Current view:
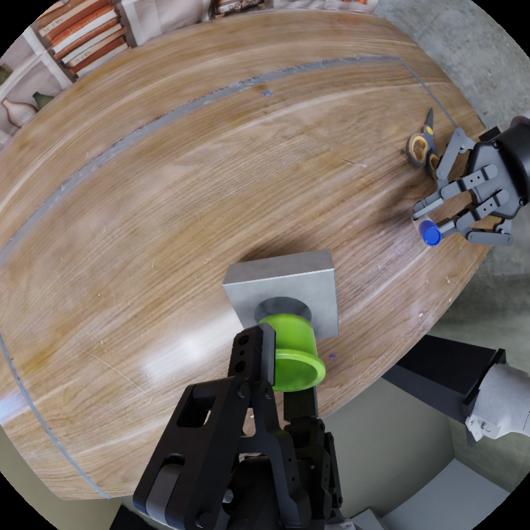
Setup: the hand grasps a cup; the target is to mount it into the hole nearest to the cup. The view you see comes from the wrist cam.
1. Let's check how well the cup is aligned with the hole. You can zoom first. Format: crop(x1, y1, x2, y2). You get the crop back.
crop(220, 260, 360, 400)
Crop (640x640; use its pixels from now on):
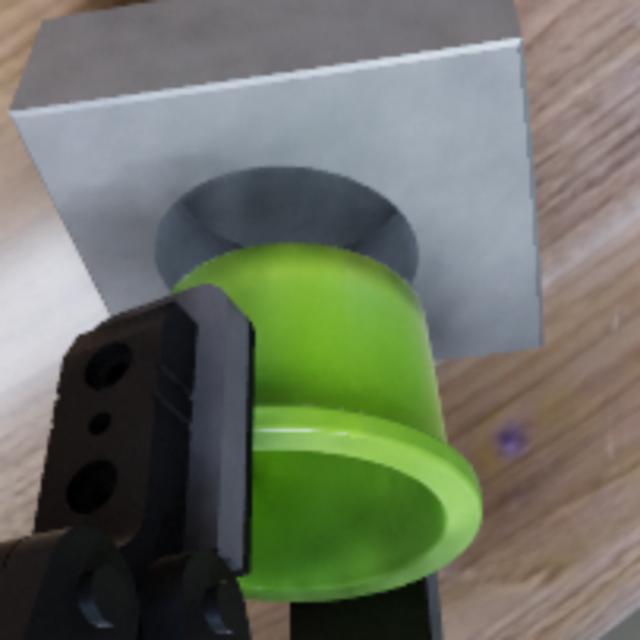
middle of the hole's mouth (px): [285, 261]
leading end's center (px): [293, 328]
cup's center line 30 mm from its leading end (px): [288, 499]
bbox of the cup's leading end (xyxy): [162, 240, 425, 400]
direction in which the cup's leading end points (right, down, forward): [0.08, -0.58, 0.81]
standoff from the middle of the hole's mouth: 16.1 mm
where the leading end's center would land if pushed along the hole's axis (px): [297, 250]
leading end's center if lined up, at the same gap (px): [281, 338]

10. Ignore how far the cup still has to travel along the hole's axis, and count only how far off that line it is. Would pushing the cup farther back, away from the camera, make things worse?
No

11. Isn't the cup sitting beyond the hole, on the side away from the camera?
No
